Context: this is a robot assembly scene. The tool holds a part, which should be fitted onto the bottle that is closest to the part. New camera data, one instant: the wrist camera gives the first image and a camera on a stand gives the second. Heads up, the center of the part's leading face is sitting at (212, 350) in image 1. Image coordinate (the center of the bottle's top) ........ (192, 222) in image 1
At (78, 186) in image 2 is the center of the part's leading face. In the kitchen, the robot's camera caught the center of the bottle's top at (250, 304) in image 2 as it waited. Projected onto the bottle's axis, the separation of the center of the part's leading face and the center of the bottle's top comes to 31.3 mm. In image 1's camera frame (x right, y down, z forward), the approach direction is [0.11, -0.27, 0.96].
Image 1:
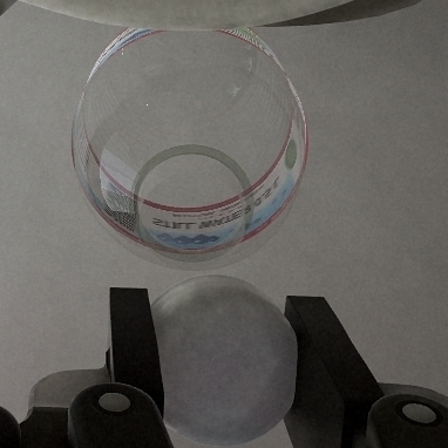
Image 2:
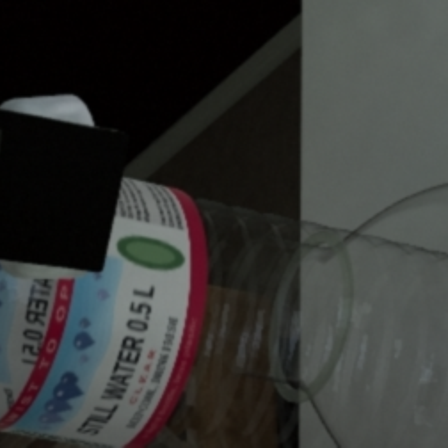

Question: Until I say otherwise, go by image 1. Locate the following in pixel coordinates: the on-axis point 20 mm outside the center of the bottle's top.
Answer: (194, 260)
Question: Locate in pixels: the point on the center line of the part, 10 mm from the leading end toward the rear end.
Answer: (220, 366)
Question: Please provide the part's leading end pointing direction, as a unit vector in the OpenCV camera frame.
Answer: [0.02, -0.02, 1.00]
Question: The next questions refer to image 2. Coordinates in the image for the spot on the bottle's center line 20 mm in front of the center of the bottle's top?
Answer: (136, 280)
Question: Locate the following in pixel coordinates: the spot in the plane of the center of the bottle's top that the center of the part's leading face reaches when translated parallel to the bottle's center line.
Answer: (257, 225)
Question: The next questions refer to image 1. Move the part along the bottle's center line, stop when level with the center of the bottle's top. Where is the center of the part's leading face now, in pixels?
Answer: (206, 277)
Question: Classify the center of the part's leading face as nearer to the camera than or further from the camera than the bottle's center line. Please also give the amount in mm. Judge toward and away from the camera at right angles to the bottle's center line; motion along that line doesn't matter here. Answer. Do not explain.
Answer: further, 12.9 mm
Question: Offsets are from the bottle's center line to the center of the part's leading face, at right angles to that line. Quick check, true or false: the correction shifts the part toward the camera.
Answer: True
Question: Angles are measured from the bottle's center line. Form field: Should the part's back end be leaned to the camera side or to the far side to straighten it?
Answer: The back end should be leaned 14° to the far side.
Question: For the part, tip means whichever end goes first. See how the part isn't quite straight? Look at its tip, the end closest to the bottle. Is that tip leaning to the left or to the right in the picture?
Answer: Left
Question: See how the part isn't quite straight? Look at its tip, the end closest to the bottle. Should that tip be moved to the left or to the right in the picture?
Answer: Right
